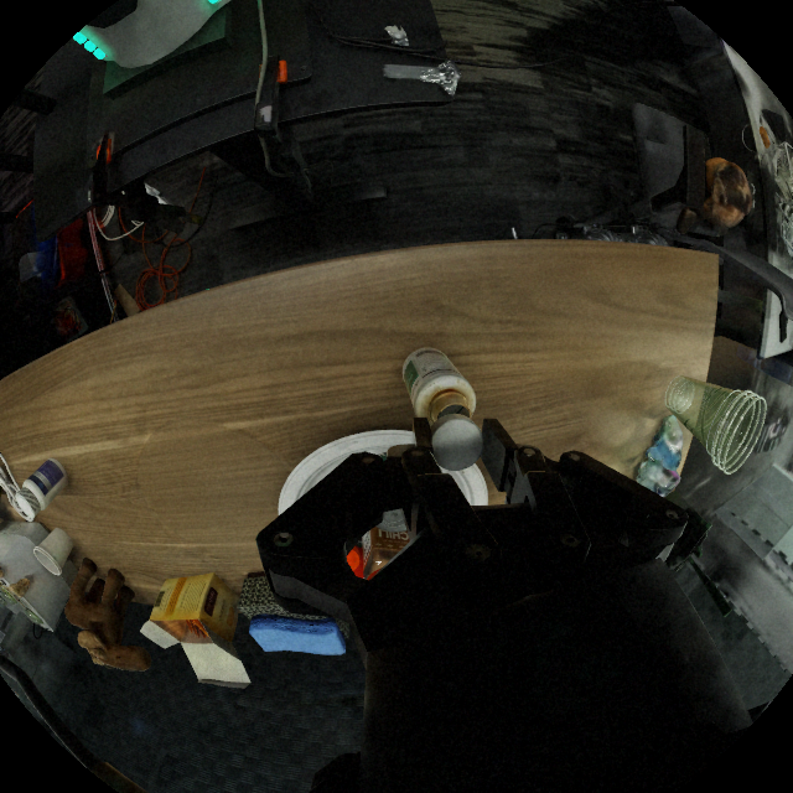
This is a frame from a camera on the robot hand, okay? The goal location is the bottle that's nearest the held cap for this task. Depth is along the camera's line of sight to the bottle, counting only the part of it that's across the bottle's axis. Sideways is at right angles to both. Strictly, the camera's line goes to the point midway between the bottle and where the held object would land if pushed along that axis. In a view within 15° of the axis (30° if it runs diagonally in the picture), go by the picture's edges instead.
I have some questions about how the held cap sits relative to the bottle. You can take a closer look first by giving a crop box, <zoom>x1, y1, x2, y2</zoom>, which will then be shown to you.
<zoom>380, 380, 520, 520</zoom>
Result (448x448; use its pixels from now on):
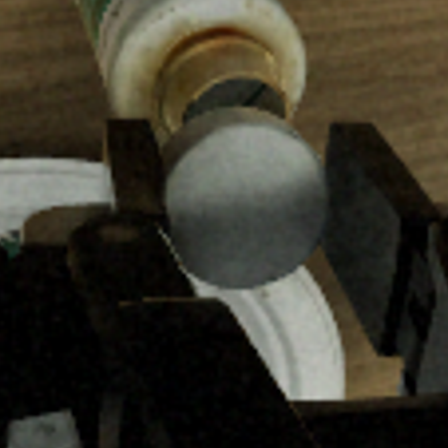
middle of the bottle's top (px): (236, 125)
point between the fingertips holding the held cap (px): (232, 173)
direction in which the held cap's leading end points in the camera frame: [-0.03, -0.15, 0.99]
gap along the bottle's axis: 32 mm
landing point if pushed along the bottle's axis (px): (190, 104)
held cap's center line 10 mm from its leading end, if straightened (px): (248, 223)
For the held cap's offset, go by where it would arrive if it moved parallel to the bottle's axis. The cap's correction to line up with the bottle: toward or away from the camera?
Away
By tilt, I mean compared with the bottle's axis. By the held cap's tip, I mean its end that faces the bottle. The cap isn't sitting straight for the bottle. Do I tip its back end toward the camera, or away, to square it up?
Away
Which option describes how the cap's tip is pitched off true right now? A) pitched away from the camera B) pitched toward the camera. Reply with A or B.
A
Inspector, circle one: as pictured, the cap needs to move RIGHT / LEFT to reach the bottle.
Right
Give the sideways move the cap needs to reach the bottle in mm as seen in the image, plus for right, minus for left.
+6 mm
